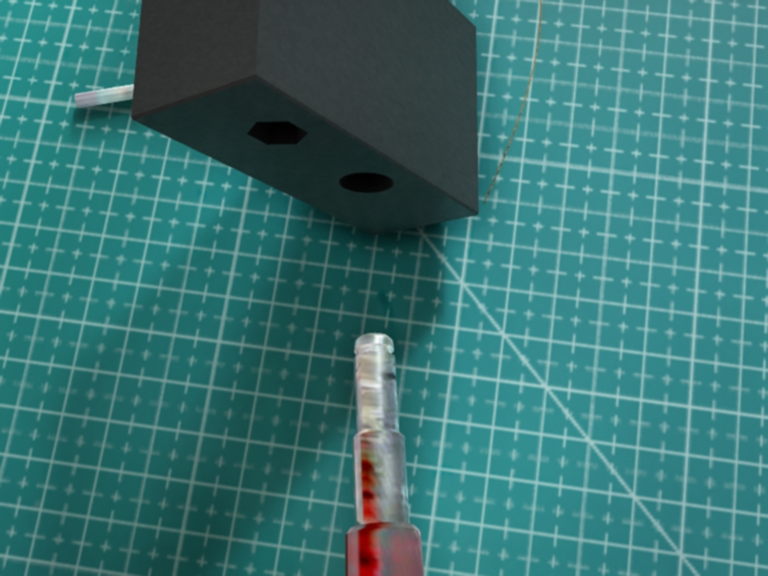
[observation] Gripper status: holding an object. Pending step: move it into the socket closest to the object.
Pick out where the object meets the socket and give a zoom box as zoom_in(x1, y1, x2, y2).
zoom_in(70, 120, 520, 570)
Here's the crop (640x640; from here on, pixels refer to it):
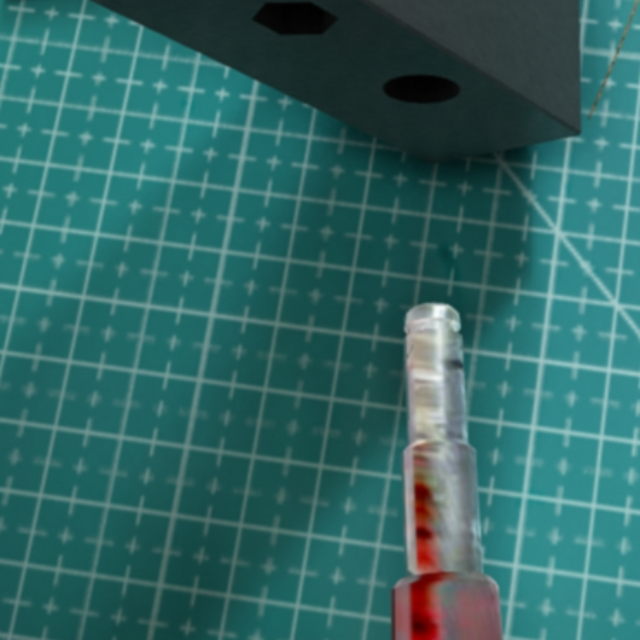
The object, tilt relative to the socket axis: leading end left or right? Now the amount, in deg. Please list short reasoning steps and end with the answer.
Leading end at [431, 311]
30 mm back along its center line: [443, 562]
If it were straight, that would be at [427, 568]
The difference has a component of 15.7 px right
At about 8.91 px/mm, that's 15.7 / 8.91 = 1.8 mm
Its tail end leans asin(1.8 / 30) = 3° that way, so its leading end points left
Answer: Left, 3°
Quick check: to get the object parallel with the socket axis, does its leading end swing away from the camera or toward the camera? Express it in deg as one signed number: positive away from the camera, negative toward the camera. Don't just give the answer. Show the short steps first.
If it were straight, the object would be seen about 78° from end-on
It's seen about 67° from end-on
Its tail end leans 78 - 67 = 11° toward the camera, so its leading end points away from the camera
Answer: -11
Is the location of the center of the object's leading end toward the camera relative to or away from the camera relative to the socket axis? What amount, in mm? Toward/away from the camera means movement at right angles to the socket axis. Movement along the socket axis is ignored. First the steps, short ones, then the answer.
Leading end at [431, 311], socket at [421, 89]
Gap along the axis ≈ 30.8 mm
Pushed straight in, it lands at [435, 72]
Its miss has a component of 17.3 px toward the camera
Scale that way ≈ 2.93 px/mm
Offset = 17.3 / 2.93 = 5.9 mm
Answer: Toward, 5.9 mm
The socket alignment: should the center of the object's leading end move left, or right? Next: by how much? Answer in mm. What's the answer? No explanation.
Left, 1.8 mm
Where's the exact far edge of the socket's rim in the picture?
[421, 103]
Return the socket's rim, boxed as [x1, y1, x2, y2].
[382, 74, 460, 103]
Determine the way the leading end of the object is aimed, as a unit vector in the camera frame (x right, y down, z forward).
[-0.05, -0.90, 0.43]
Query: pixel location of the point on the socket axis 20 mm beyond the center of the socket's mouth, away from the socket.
[418, 236]
